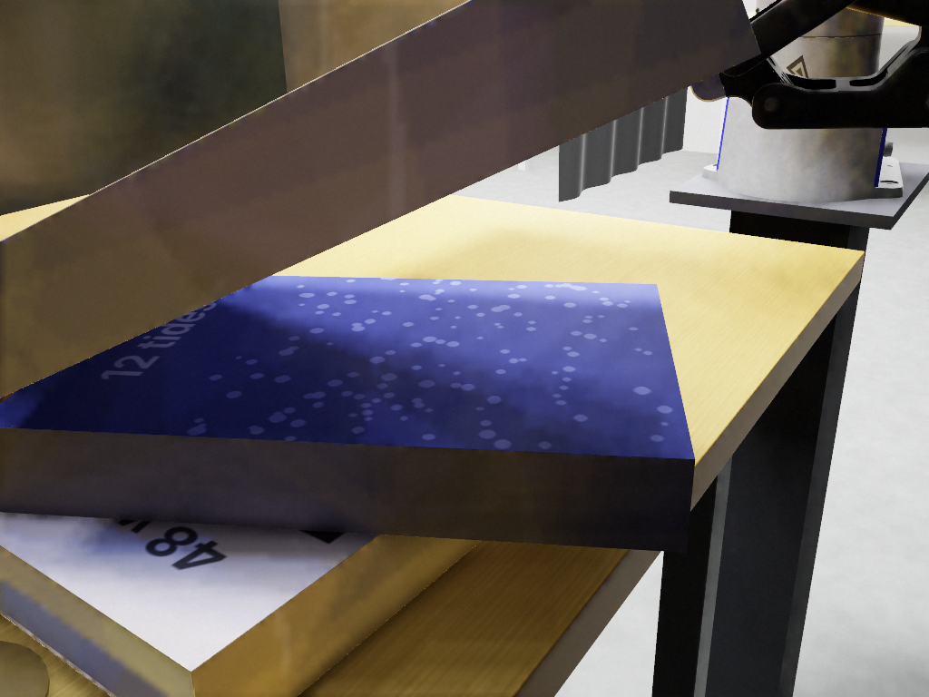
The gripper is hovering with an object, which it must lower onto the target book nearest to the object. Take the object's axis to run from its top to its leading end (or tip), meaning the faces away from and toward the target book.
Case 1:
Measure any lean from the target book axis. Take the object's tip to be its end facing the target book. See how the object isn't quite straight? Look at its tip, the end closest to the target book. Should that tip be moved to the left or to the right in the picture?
Left

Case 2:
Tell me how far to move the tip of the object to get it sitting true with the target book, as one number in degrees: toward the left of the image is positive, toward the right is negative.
23°

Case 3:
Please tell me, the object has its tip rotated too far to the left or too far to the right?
Too far to the right.

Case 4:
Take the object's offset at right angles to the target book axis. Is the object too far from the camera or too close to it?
Too close to the camera, by 15.0 mm.

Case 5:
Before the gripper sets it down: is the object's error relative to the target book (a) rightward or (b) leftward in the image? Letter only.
a

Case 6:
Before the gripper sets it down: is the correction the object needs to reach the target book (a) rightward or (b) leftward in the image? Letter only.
b

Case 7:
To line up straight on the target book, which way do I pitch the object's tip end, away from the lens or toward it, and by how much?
Away from the lens, 8°
